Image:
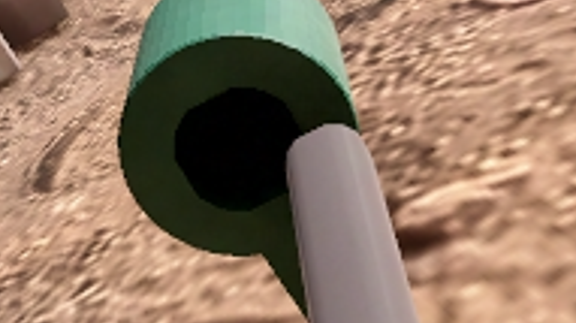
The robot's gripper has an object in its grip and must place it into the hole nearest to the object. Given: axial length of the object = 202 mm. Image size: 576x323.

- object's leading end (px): (329, 163)
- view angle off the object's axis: 29°
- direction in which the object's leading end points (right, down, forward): [-0.15, -0.53, 0.84]
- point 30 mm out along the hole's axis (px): (240, 265)
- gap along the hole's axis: 9.2 mm
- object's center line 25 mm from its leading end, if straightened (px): (346, 264)
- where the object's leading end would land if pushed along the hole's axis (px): (324, 133)
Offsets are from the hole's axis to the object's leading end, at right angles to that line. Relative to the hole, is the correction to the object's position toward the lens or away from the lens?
Away from the lens
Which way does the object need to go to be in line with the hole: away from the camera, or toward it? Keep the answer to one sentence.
It needs to go away from the camera.
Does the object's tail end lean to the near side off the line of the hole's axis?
no
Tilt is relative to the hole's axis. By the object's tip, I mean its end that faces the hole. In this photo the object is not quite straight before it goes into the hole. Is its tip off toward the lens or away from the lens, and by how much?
Toward the lens, 6°
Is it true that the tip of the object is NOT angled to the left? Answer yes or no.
no
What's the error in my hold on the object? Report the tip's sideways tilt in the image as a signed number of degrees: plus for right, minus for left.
-2°
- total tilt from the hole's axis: 6°
